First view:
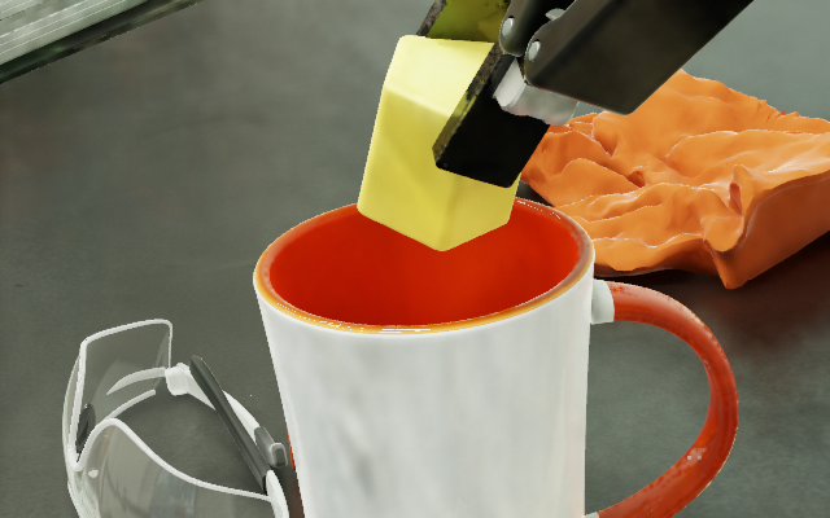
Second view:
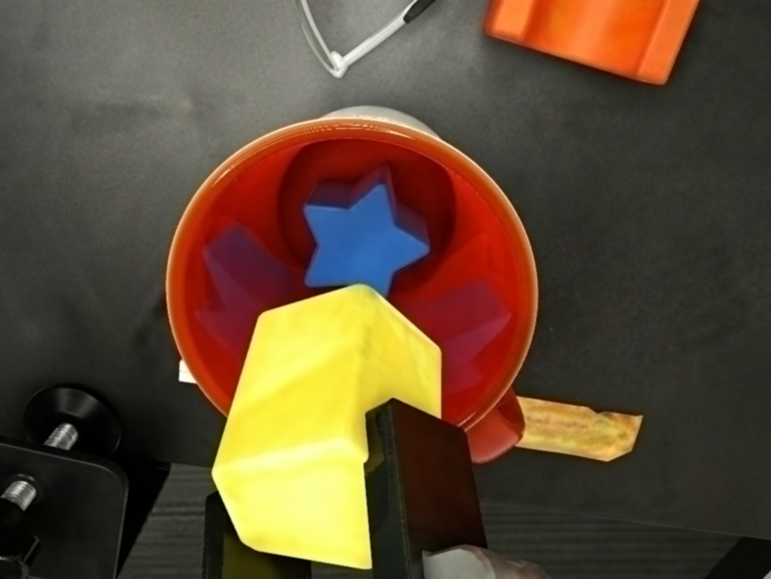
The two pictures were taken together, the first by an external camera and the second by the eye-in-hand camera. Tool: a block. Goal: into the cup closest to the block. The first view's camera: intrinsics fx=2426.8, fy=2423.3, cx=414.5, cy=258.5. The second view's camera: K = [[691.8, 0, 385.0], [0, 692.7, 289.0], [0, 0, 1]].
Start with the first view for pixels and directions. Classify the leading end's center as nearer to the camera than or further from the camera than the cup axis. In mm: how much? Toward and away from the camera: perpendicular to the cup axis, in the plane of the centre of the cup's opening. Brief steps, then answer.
The first view: leading end at (429, 202), cup at (423, 255)
The second view: leading end at (346, 352), cup at (351, 309)
Let g be the gap along the axis, d the offset away from the first view's camera, and s the offset to the right in the first view
s ≈ 3.0 mm
In the first view it looks 13.7 mm out along the axis: 0.91 g + 0.41 d = 13.7
In the second view it looks 9.5 mm out along the axis: 0.38 g - 0.64 d + 0.67 s = 9.5
Solving: g = 16.0 mm, d = -2.2 mm
Answer: nearer, 2.2 mm
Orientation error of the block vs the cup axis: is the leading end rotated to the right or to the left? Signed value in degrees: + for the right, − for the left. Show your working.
Leading end at (429, 202)
30 mm back along its center line: (452, 108)
If it were straight, that would be at (420, 94)
The difference has a component of 30.2 px to the right
At about 3.94 px/mm, that's 30.2 / 3.94 = 7.7 mm
Its back end leans asin(7.7 / 30) = 15° that way, so its leading end points to the left
Answer: -15
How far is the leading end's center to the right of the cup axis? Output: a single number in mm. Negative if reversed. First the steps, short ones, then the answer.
Leading end at (429, 202), cup at (423, 255)
Gap along the axis ≈ 15.9 mm
Pushed straight in, it lands at (434, 258)
Its miss has a component of 11.3 px to the right
Scale that way ≈ 3.8 px/mm
Offset = 11.3 / 3.8 = 3.0 mm
Answer: 3.0
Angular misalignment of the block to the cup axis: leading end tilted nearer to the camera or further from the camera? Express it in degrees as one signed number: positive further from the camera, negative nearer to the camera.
14
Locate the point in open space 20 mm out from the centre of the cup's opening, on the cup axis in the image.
(416, 185)
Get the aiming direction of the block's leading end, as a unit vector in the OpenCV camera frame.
[-0.19, 0.78, 0.60]
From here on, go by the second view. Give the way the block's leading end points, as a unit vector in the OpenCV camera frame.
[0.07, -0.65, 0.76]
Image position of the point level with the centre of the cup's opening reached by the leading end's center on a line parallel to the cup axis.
(350, 323)
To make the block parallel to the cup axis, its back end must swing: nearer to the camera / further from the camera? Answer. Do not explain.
nearer
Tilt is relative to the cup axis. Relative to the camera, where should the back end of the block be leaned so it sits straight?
Toward the camera
